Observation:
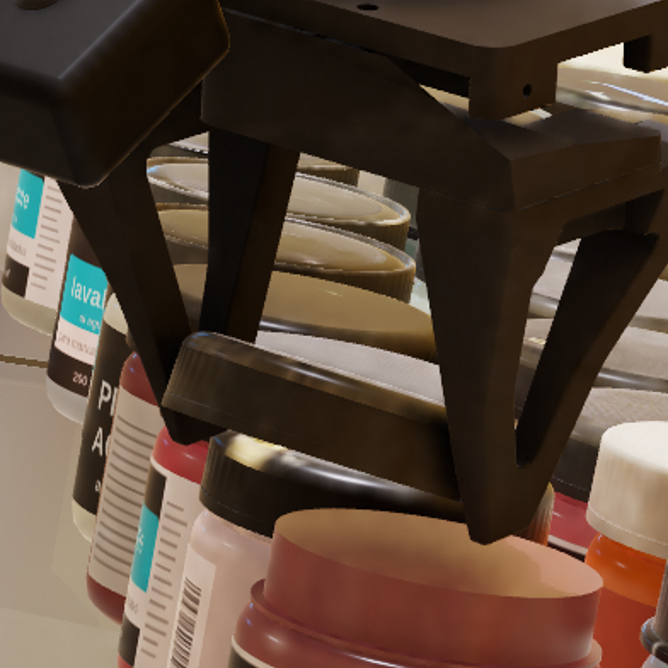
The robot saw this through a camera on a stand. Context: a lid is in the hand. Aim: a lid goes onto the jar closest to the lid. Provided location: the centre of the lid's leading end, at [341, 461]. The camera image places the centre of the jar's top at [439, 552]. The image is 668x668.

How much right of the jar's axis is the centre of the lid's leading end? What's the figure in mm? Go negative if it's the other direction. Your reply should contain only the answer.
-20.6
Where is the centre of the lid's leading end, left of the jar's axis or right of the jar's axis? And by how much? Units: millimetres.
left, 20.6 mm
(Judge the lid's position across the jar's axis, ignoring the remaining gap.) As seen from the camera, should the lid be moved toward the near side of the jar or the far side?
near
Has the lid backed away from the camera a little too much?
Yes
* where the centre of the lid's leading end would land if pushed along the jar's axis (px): [329, 527]
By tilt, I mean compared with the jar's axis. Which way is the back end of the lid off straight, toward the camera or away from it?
Away from the camera, by 10°.
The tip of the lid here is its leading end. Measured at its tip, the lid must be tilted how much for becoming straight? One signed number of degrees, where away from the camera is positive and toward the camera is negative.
+10°
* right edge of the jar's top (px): [604, 582]
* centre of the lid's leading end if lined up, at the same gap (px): [451, 486]
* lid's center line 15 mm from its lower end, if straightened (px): [355, 382]
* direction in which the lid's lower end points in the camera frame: [-0.30, 0.95, 0.03]
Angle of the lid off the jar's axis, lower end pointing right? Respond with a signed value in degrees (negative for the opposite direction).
-7
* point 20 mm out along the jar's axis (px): [458, 446]
